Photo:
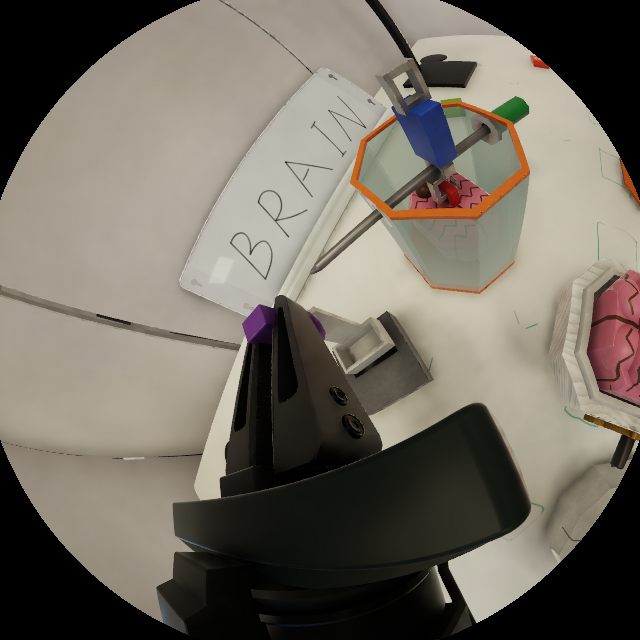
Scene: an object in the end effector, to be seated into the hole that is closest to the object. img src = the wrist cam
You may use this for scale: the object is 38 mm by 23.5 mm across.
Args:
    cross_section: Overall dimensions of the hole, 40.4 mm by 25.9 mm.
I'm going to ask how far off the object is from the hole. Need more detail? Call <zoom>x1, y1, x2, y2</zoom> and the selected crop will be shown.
<zoom>220, 160, 490, 430</zoom>
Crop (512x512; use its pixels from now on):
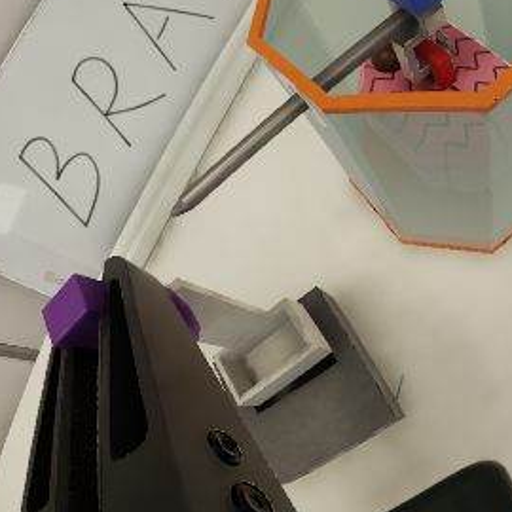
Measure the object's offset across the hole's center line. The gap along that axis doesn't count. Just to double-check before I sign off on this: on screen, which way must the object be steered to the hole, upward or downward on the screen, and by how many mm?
Downward, 2.6 mm
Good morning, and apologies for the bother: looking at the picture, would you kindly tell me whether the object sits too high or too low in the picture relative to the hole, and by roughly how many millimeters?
Too high, by 2.6 mm
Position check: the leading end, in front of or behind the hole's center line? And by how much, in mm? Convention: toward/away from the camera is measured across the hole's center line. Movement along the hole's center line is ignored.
1.7 mm in front
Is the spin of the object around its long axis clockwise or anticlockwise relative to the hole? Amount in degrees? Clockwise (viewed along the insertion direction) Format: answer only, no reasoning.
2° anticlockwise
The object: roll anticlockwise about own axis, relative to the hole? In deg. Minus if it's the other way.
2
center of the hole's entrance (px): [282, 363]
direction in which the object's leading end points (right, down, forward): [0.60, 0.18, 0.78]
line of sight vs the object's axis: 26°
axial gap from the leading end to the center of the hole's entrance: 6.7 mm
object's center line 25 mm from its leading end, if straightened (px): [250, 348]
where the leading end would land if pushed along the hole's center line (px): [287, 357]
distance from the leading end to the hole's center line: 3.1 mm
